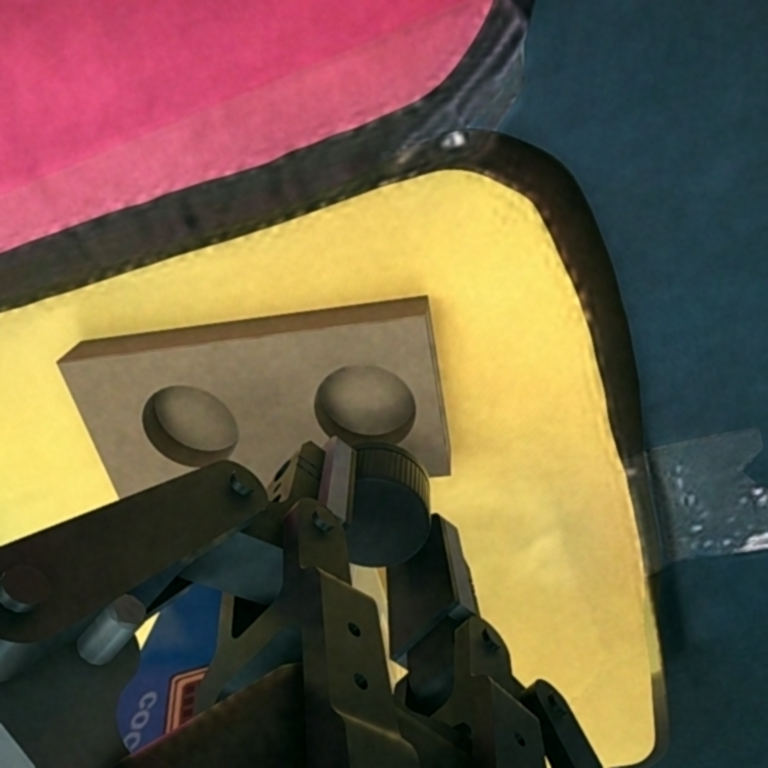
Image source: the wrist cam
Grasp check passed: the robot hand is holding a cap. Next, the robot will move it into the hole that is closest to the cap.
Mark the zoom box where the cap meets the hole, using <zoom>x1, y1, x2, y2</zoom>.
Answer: <zoom>250, 270, 540, 560</zoom>
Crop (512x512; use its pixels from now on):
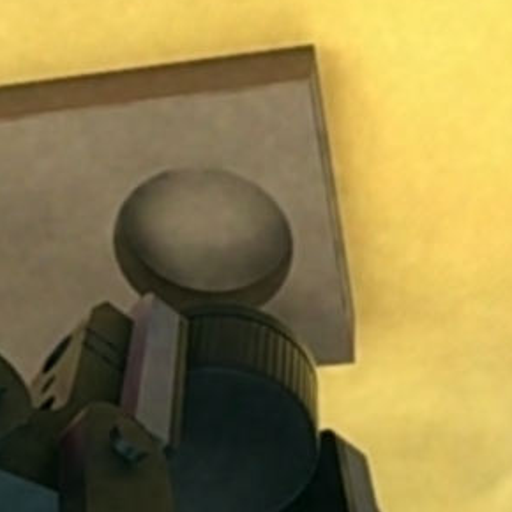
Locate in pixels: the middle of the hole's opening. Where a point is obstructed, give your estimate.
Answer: (202, 246)
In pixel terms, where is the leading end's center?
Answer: (223, 382)
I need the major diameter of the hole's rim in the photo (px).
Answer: 181
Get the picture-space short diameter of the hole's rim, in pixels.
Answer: 153
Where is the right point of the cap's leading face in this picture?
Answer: (316, 398)
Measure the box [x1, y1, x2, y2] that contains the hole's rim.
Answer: [113, 166, 292, 321]
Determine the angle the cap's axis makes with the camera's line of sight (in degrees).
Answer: 35
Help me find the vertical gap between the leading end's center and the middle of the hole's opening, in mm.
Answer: 28.7
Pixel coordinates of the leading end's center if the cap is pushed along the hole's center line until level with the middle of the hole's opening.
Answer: (239, 284)
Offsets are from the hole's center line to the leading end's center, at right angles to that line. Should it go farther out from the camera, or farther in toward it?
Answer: Farther in toward the camera, 6.4 mm.
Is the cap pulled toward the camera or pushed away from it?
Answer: pushed
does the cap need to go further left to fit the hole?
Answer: yes
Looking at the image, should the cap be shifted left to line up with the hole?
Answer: Yes
